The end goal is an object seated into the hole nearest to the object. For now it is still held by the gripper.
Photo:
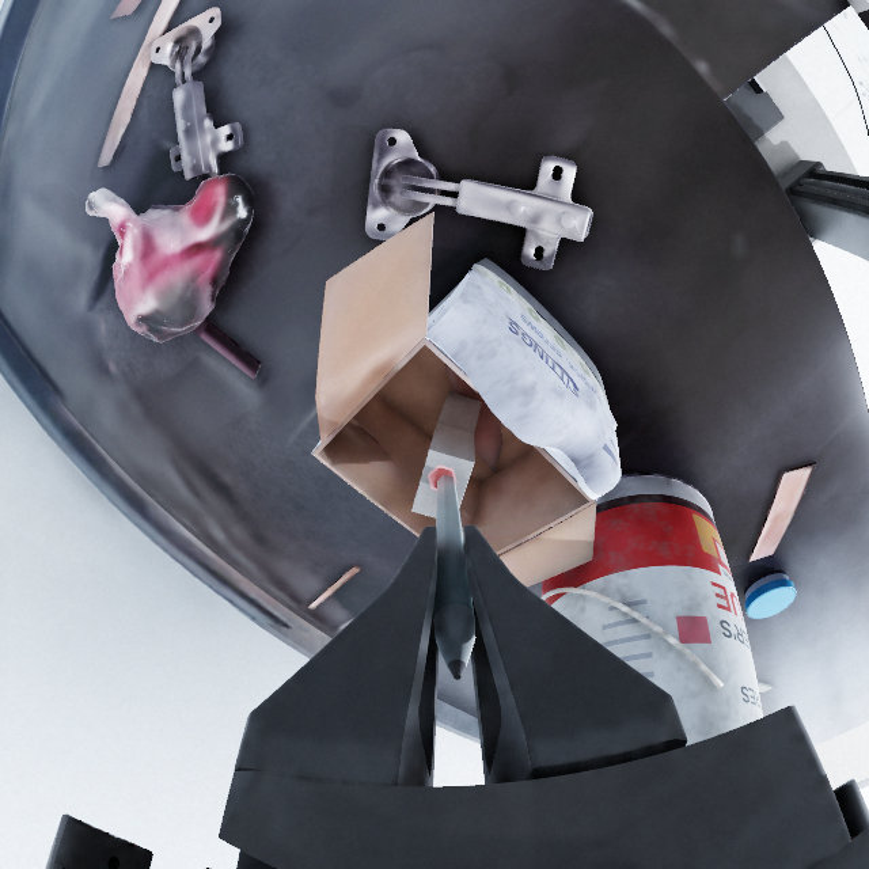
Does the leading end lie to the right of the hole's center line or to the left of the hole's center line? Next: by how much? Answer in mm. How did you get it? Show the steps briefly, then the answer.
Leading end at (446, 483), hole at (442, 479)
Gap along the axis ≈ 1.3 mm
Pushed straight in, it lands at (446, 482)
Its miss has a component of 4.7 px to the right
Scale that way ≈ 2.17 px/mm
Offset = 4.7 / 2.17 = 2.2 mm
Final answer: Right, 2.2 mm
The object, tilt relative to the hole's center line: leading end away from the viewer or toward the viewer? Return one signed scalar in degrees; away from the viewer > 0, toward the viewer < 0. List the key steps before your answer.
If it were straight, the object would be seen about 23° from end-on
It's seen about 14° from end-on
Its back end leans 23 - 14 = 9° toward the viewer, so its leading end points away from the viewer
Final answer: +9
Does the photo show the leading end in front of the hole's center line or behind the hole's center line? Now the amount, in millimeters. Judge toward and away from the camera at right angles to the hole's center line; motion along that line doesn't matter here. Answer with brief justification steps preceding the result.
Leading end at (446, 483), hole at (442, 479)
Gap along the axis ≈ 1.3 mm
Pushed straight in, it lands at (446, 482)
Its miss has a component of 2.7 px away from the viewer
Scale that way ≈ 2.0 px/mm
Offset = 2.7 / 2.0 = 1.4 mm
Final answer: Behind, 1.4 mm
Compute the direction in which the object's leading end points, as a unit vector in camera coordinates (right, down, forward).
[0.01, -0.13, 0.99]
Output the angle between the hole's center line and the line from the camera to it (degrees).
22°
